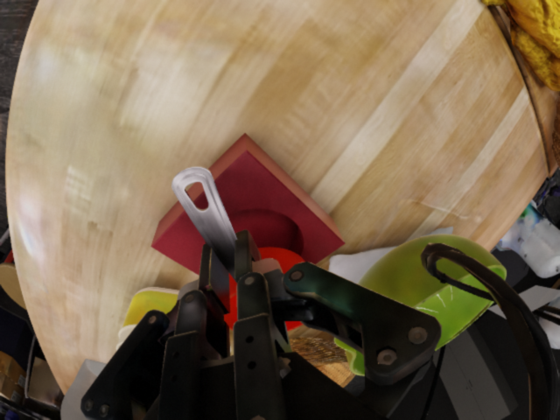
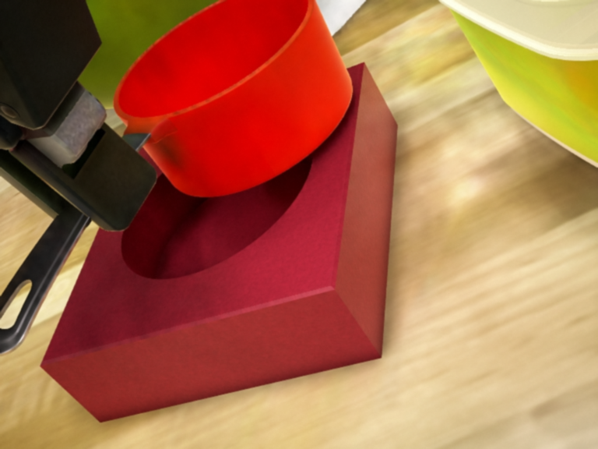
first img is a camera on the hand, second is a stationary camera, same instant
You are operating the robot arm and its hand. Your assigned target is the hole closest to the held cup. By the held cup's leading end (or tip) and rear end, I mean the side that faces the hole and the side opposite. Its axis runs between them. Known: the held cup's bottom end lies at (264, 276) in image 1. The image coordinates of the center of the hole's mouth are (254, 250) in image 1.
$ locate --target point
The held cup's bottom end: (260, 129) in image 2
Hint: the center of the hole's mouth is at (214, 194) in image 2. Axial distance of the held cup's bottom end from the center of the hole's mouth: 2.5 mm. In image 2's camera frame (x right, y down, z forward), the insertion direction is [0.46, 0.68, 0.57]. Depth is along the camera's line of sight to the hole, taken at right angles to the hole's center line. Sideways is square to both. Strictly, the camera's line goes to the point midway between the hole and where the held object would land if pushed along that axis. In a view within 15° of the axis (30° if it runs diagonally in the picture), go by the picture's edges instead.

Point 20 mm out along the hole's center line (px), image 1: (256, 270)
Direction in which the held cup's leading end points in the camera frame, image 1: [-0.15, -0.60, 0.78]
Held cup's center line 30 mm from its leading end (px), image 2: (217, 57)
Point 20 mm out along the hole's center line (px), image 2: (181, 150)
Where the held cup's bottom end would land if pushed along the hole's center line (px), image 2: (263, 134)
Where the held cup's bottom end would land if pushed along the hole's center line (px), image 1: (263, 274)

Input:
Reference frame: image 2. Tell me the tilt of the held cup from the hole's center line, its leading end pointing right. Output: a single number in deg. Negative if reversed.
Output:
-2

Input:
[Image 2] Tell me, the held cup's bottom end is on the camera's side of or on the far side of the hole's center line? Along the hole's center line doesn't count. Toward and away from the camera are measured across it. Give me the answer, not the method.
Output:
Far side

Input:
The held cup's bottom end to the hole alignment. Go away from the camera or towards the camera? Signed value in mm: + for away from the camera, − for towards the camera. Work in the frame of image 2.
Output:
-14.4

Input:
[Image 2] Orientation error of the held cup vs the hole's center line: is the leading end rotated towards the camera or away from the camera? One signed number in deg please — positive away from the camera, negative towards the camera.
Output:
-1

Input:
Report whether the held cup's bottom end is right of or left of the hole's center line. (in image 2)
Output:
Right

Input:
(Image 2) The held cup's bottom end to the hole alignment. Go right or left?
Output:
Left

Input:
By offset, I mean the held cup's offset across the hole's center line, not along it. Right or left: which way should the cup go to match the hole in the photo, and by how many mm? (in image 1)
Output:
Left, 4.7 mm

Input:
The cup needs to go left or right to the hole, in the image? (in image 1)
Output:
Left
